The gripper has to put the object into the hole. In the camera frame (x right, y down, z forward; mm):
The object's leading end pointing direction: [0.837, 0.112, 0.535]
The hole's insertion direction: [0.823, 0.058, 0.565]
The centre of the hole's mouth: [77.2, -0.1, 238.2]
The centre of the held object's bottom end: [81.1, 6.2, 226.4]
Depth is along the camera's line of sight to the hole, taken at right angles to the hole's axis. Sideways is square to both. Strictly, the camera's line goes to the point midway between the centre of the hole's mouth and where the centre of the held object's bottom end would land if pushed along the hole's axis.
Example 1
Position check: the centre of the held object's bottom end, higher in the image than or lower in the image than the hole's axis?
lower
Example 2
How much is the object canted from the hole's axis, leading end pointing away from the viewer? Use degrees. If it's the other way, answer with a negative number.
-2
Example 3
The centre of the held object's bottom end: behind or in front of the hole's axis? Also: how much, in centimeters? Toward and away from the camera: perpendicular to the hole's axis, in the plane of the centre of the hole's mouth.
in front, 1.23 cm
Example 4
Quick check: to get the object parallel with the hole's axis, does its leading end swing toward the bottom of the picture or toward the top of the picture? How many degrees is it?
up, 3 degrees
